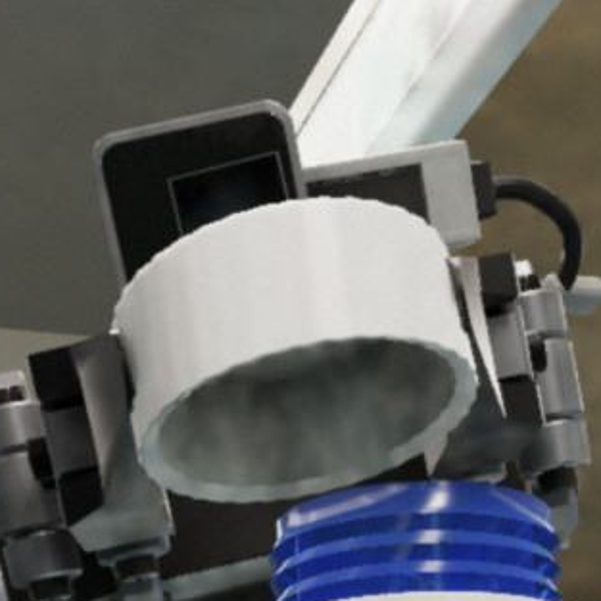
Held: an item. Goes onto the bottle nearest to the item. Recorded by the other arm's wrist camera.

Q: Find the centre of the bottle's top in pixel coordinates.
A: [414, 521]
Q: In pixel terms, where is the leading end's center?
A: [309, 426]
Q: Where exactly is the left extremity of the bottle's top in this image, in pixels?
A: [275, 525]
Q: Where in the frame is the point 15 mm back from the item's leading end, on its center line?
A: [279, 293]
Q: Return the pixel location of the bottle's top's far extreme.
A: [411, 557]
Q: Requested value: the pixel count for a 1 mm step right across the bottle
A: 9.1
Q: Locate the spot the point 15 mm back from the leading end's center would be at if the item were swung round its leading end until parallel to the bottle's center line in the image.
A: [305, 283]
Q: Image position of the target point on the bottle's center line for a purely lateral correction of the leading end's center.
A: [412, 443]
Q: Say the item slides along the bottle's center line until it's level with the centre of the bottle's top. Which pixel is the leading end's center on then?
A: [311, 506]
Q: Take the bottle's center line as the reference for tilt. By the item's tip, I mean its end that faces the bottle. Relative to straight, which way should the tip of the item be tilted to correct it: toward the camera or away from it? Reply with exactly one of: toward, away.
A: away
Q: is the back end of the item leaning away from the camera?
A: yes
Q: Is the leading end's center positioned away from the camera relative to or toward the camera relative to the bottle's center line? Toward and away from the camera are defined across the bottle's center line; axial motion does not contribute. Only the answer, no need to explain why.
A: toward
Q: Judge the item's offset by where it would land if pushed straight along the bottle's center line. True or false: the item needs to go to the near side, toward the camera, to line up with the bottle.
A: False
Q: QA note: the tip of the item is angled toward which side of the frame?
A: Right
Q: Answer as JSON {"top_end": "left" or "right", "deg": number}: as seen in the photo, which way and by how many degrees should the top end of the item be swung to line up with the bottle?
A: {"top_end": "right", "deg": 11}
